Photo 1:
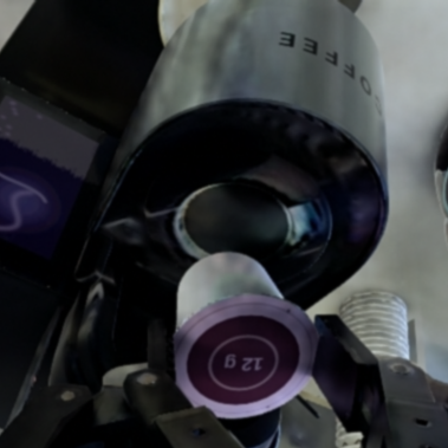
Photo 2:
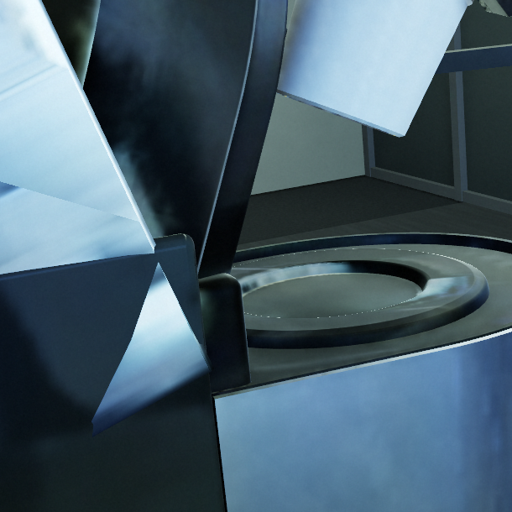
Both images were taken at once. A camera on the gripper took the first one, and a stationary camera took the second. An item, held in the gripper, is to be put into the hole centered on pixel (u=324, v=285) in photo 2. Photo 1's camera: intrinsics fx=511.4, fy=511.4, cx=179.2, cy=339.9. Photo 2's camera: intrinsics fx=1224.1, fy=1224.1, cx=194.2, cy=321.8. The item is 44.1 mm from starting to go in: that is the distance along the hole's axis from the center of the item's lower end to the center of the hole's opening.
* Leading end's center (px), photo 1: [223, 293]
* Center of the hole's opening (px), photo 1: [234, 231]
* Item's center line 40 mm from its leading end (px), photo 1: [241, 354]
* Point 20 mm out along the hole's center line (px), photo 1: [228, 264]
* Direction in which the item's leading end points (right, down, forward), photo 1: [-0.08, -0.58, 0.81]
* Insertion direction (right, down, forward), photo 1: [0.18, -0.83, 0.53]
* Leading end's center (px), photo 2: [337, 114]
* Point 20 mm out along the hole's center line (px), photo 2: [319, 212]
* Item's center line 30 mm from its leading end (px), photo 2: [378, 3]
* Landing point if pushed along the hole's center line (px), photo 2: [349, 276]
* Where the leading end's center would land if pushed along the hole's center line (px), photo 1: [237, 215]

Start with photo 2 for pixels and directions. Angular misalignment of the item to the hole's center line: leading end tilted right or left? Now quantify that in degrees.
Left, 25°

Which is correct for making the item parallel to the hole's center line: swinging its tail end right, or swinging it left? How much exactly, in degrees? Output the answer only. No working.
Left, 25°

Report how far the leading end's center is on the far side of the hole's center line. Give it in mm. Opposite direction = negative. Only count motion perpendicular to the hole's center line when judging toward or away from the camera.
+7.3

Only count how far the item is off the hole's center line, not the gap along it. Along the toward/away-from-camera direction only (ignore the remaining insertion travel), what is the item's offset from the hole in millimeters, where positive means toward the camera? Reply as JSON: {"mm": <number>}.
{"mm": -7.3}

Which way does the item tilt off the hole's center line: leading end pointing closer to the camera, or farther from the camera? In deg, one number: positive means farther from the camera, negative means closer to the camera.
-8

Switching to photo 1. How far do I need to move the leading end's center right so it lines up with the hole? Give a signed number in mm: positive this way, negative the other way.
-0.1

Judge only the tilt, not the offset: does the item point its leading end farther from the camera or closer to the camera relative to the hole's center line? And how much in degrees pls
Farther, 23°

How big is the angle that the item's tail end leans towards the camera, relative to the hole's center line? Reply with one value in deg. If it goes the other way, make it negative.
+23
